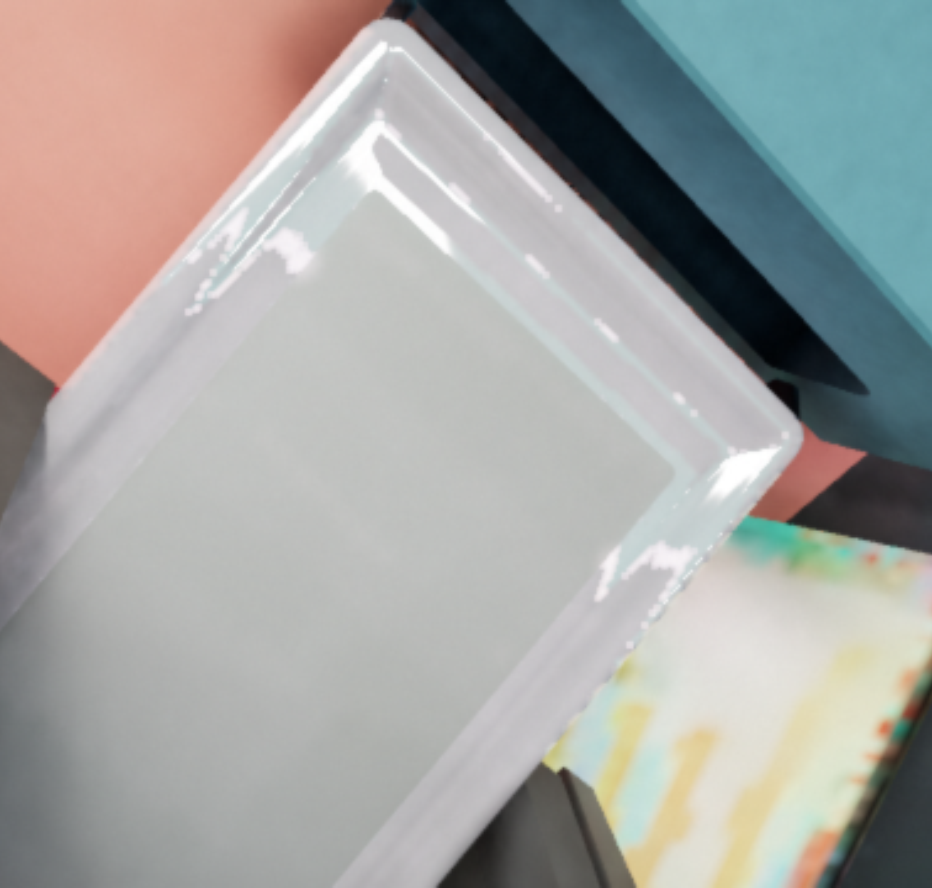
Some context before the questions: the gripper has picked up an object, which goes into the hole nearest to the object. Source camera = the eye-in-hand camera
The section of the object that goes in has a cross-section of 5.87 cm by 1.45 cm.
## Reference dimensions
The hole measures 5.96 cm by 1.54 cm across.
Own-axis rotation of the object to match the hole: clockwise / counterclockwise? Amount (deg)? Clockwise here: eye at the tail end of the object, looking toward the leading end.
counterclockwise, 1°

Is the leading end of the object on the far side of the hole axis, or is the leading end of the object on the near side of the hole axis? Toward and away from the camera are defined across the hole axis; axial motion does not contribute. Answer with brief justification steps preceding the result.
Leading end at [614, 205], hole at [630, 181]
Gap along the axis ≈ 1.2 mm
Pushed straight in, it lands at [622, 195]
Its miss has a component of 16.0 px to the far side
Scale that way ≈ 3.6 px/mm
Offset = 16.0 / 3.6 = 4.4 mm
Answer: far side

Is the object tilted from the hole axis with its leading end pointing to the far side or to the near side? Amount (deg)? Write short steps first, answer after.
If it were straight, the object would be seen about 72° from end-on
It's seen about 74° from end-on
Its tail end leans 74 - 72 = 2° to the far side, so its leading end points to the near side
Answer: near side, 2°

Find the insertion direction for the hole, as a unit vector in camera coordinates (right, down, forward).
[0.65, -0.76, 0.03]

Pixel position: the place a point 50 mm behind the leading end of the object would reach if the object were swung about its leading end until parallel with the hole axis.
[275, 607]
